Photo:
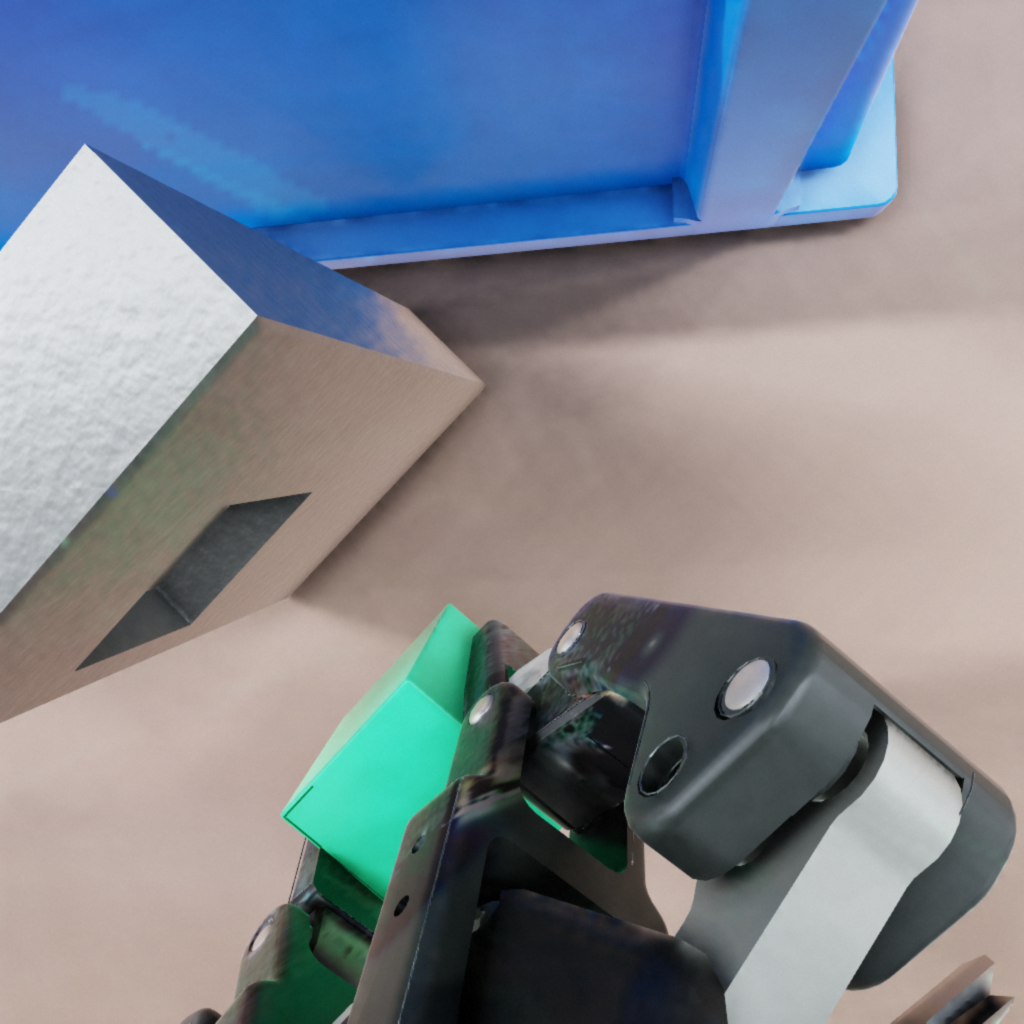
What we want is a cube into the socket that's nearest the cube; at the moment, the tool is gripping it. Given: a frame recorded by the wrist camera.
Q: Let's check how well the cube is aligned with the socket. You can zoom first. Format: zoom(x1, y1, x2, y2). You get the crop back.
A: zoom(0, 360, 560, 920)
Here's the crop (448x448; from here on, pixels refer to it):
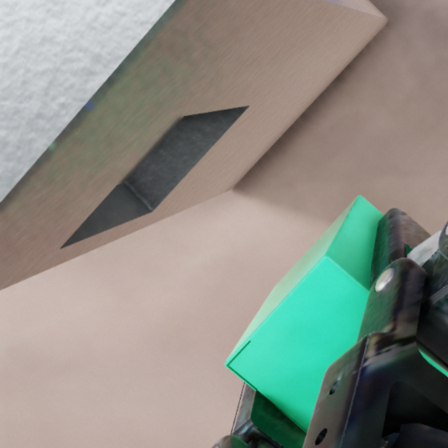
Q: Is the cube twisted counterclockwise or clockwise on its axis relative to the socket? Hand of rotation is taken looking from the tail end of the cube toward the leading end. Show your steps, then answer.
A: Across its leading end, its midline runs from (250, 322) to (344, 220)
Matched to the socket, that would run from (247, 326) to (345, 217)
So it's rolled about 6° counterclockwise
Final answer: Counterclockwise
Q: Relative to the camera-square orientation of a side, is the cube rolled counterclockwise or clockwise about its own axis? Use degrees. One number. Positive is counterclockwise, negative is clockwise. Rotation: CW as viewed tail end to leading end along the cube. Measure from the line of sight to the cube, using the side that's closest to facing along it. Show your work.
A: Across its leading end, its midline runs from (250, 322) to (344, 220)
Square to the camera, that would run from (243, 336) to (346, 213)
So it's rolled about 30° counterclockwise
Final answer: 30
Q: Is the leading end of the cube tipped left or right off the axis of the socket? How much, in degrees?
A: 5° left
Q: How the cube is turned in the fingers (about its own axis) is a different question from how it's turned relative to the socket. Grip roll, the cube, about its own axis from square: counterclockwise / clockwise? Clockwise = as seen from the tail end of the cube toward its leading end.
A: Counterclockwise
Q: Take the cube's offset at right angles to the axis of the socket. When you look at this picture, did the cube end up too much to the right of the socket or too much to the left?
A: right
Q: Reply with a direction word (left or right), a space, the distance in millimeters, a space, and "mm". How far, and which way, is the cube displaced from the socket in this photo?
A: right 5.0 mm
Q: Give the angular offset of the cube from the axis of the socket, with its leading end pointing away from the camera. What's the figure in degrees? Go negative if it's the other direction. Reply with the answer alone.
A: -6
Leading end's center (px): (296, 273)
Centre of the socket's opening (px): (163, 170)
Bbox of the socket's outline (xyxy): [58, 105, 250, 249]
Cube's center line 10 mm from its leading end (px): (329, 301)
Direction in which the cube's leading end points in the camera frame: [-0.75, -0.66, -0.07]
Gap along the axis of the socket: 37.1 mm
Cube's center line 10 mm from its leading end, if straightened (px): (327, 304)
